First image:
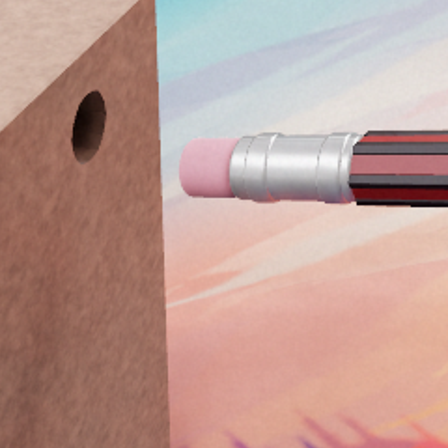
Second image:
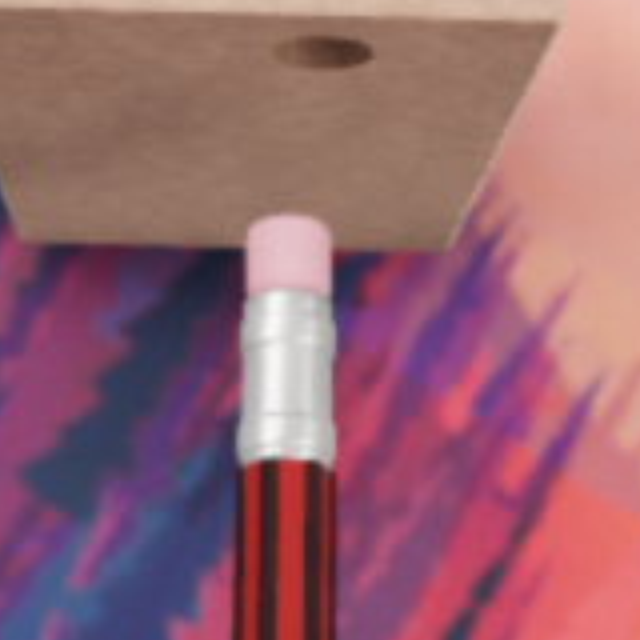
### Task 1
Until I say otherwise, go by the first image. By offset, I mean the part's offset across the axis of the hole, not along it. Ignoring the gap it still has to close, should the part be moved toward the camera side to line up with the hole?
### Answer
No

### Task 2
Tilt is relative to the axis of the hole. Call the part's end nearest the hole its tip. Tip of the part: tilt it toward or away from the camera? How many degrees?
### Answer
Toward, 5°

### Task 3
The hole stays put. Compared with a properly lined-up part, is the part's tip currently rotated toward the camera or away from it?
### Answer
The tip is rotated 5° away from the camera.

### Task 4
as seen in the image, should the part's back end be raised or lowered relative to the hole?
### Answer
it should be lowered.

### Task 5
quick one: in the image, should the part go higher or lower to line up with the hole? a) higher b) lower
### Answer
a

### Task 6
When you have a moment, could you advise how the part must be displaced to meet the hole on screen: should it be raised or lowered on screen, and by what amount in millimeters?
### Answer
Raised, 2.9 mm
